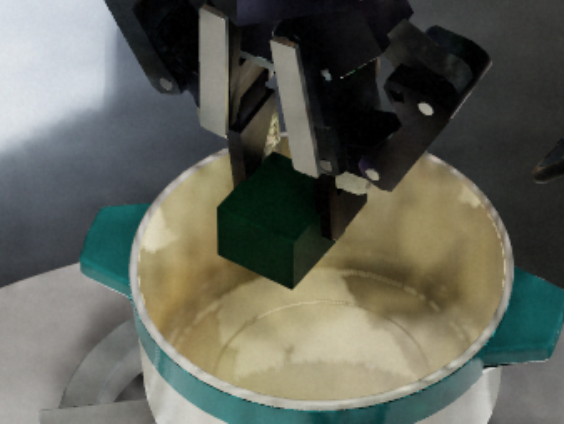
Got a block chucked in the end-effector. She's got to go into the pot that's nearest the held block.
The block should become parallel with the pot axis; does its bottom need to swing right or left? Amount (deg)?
1 degree right
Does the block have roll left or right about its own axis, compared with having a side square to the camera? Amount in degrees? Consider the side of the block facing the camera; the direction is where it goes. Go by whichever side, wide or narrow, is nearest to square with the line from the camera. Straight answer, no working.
33 degrees left
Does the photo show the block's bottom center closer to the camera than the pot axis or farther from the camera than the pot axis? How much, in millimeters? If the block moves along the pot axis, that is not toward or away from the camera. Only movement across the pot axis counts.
6 mm farther
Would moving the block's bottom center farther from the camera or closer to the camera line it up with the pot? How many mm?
6 mm closer
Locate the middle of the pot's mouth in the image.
(321, 261)
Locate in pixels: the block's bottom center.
(281, 243)
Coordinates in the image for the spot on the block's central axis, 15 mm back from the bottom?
(281, 211)
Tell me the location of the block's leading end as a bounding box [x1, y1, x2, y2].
[216, 196, 346, 291]
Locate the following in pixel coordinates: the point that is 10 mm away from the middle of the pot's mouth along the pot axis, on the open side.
(321, 240)
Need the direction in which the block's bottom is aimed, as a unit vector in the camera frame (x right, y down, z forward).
[0.00, 0.74, 0.67]
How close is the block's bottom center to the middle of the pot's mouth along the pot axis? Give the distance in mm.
2 mm
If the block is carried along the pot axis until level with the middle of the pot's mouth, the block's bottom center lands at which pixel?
(281, 248)
